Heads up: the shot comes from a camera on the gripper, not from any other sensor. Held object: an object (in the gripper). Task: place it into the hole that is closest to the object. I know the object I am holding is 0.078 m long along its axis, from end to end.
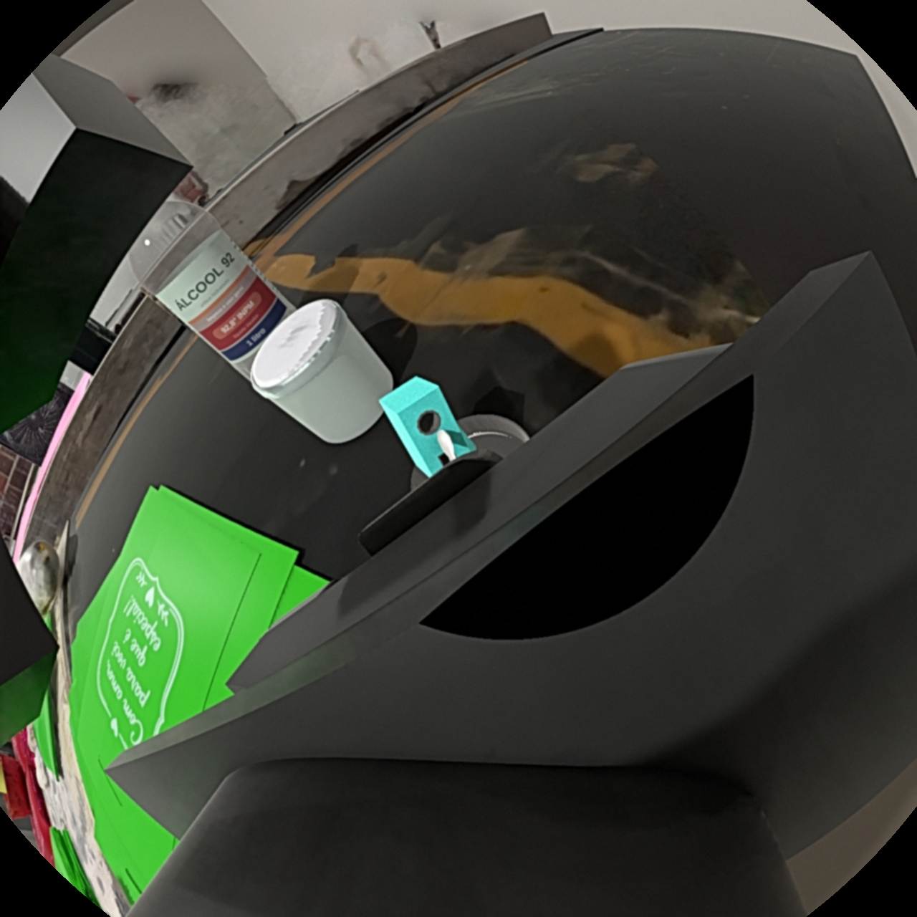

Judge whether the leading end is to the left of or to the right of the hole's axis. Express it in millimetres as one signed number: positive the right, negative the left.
4.7
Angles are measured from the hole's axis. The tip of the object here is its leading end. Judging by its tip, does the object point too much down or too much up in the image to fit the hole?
up
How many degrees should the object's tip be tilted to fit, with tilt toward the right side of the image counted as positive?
-10°
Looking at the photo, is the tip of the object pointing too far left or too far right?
It's pointing too far right.
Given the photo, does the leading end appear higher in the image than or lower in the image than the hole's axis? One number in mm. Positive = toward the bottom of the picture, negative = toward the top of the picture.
4.4
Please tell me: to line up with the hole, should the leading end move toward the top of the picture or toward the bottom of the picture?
up
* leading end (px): (440, 431)
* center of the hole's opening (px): (429, 422)
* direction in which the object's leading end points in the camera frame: [-0.29, -0.60, 0.74]
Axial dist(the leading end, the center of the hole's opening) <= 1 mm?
yes
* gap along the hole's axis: 0.5 mm
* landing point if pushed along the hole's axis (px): (440, 431)
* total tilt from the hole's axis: 19°
